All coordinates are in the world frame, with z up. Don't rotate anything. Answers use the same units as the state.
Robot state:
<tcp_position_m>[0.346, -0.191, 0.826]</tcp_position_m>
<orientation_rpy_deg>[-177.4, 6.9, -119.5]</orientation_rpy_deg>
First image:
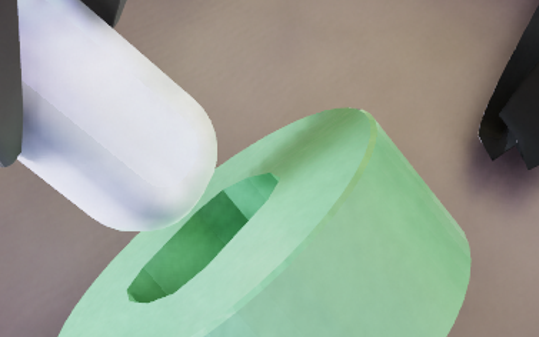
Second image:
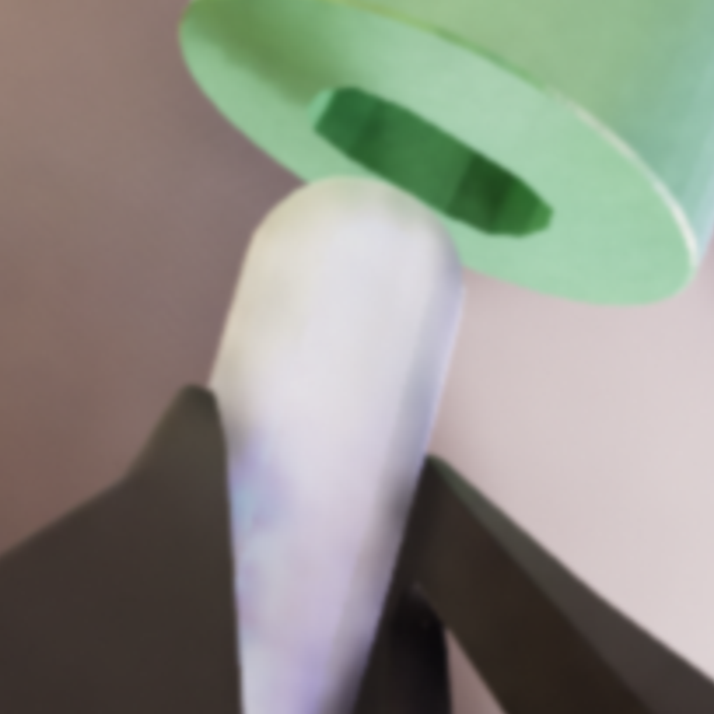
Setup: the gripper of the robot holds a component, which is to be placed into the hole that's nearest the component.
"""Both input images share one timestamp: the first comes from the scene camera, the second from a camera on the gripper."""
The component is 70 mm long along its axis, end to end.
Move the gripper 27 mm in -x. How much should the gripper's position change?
[-0.027, 0.000, 0.000]
